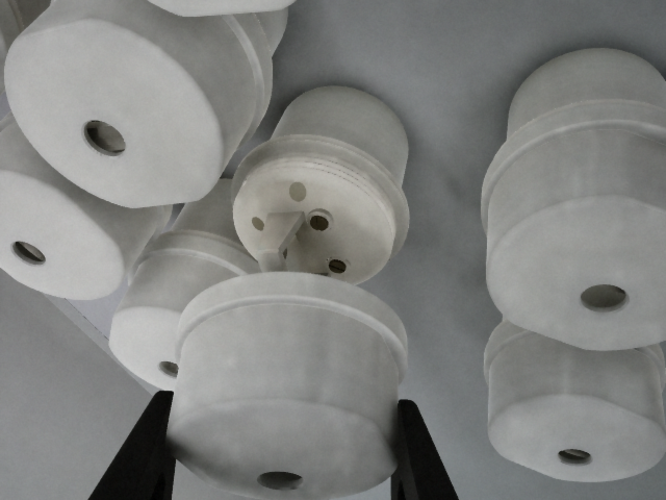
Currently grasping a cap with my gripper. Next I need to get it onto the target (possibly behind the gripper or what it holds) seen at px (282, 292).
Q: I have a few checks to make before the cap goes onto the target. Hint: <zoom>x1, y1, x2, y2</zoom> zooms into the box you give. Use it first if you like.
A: <zoom>140, 100, 540, 500</zoom>
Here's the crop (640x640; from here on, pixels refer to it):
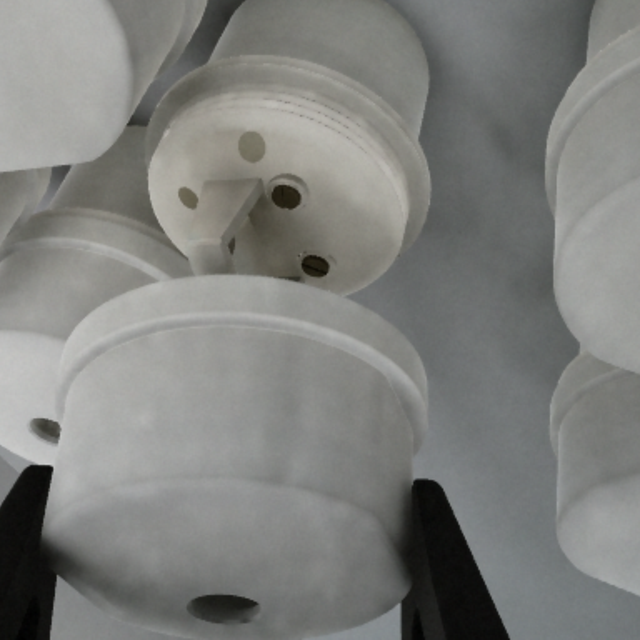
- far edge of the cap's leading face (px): x=213, y=472
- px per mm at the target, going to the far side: 4.0
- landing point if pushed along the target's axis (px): x=269, y=310

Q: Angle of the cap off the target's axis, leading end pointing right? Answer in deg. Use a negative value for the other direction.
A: -11

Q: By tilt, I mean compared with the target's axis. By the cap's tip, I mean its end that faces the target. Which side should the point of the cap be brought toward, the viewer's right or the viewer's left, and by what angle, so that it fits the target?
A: The viewer's right, 11°
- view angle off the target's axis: 53°

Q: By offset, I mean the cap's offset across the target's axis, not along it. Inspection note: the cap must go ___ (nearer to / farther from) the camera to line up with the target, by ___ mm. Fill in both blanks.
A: Farther from, 2.8 mm

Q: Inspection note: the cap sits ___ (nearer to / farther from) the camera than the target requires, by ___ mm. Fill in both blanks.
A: Nearer to, 2.8 mm
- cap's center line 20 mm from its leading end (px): x=232, y=521
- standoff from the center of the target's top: 14.2 mm
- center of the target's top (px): x=226, y=308
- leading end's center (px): x=244, y=387
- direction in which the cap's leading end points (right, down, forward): [0.03, -0.75, 0.66]
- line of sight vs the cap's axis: 57°
